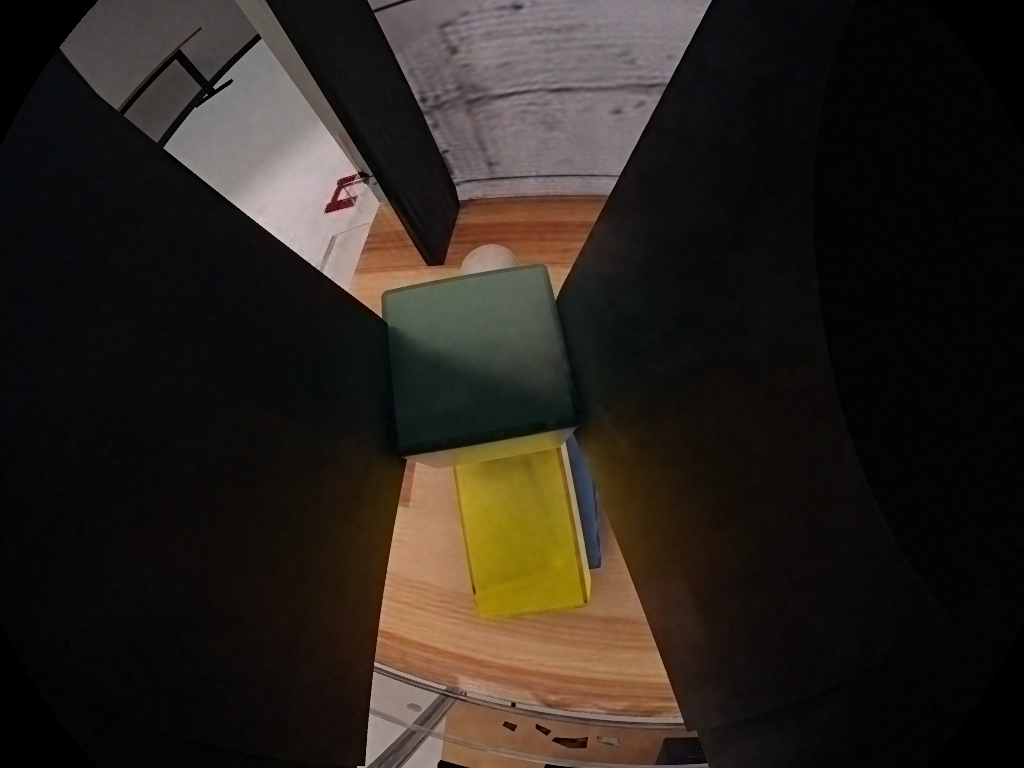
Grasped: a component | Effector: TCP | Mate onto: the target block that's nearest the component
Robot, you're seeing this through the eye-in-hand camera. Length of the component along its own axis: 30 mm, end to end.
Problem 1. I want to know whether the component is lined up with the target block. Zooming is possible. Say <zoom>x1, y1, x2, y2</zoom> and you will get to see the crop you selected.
<zoom>210, 190, 780, 760</zoom>
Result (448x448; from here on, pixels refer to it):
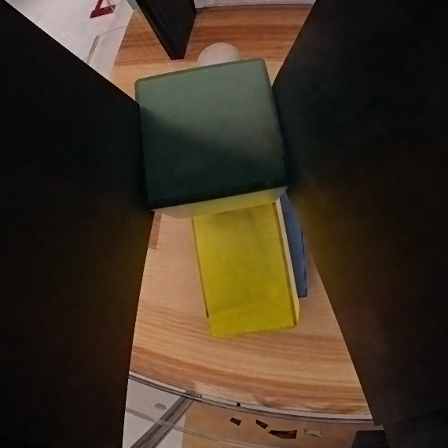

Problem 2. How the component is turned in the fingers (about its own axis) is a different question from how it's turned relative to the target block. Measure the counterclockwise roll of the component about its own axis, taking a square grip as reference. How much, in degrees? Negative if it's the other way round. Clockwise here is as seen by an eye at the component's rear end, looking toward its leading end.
2

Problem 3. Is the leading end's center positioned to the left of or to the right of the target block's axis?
left

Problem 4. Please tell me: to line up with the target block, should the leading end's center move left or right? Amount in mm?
right, 2.6 mm

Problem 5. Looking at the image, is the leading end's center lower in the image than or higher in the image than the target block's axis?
higher

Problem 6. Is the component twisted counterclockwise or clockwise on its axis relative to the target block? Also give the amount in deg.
0 degrees

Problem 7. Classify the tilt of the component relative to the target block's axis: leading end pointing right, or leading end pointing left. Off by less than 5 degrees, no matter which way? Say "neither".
left

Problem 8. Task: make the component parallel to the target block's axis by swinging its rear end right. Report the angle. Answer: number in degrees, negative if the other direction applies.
-11

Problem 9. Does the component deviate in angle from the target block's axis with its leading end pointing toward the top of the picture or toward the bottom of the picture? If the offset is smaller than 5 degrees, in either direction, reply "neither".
neither

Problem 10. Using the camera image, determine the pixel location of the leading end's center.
(218, 162)

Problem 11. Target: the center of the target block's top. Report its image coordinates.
(237, 245)

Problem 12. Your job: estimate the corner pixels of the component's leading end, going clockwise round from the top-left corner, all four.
(164, 124), (258, 108), (278, 202), (176, 219)

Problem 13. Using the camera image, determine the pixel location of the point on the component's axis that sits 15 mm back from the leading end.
(214, 147)

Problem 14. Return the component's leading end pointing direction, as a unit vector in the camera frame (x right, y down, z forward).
[0.01, 0.27, 0.96]

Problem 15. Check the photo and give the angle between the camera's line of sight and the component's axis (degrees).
14 degrees

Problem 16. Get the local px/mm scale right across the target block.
3.1

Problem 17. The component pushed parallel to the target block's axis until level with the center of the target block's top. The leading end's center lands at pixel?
(229, 172)

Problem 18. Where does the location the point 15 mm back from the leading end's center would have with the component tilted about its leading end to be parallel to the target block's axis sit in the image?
(202, 146)

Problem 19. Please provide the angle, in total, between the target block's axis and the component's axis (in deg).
11 degrees
